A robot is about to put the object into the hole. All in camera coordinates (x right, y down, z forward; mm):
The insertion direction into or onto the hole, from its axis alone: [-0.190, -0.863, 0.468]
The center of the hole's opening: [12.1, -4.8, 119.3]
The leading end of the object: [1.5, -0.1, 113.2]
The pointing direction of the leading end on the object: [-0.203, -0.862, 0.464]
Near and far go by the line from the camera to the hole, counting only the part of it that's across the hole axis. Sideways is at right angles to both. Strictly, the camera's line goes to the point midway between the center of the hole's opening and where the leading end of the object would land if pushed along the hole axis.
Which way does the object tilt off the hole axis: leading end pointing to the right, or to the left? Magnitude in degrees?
left, 1°
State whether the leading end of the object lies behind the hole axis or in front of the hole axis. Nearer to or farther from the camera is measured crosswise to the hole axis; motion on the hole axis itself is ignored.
in front
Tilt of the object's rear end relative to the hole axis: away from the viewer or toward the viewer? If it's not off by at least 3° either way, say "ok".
ok
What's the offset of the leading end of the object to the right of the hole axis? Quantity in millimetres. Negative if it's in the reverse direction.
-11.0
